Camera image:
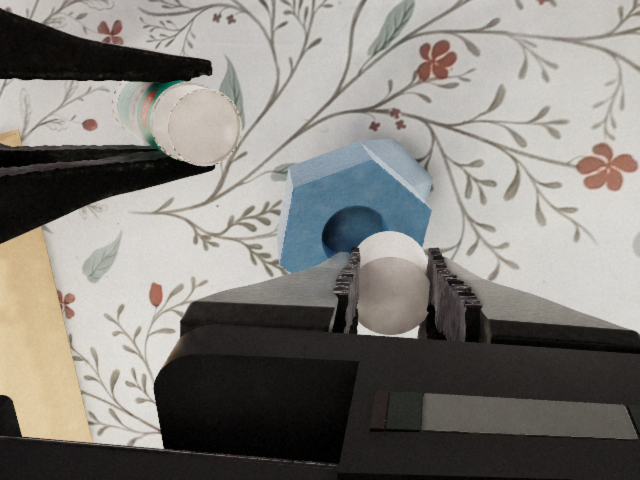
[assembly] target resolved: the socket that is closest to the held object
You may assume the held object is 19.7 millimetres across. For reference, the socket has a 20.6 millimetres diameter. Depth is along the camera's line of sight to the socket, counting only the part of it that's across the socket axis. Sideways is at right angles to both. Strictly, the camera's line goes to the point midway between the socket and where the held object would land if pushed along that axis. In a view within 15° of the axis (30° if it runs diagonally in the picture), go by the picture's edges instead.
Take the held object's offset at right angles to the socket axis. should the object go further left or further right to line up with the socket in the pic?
further left

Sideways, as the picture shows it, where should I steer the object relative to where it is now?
Further left

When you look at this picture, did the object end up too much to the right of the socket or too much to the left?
right

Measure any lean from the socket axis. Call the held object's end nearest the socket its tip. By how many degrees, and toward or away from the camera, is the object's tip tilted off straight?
7 degrees, away from the camera.

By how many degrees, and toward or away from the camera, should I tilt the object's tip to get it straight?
7 degrees, toward the camera.

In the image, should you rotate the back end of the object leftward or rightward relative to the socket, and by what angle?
Rightward, 8°

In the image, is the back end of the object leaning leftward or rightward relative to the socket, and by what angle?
Leftward, 8°

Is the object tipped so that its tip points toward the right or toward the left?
Its tip points toward the right.
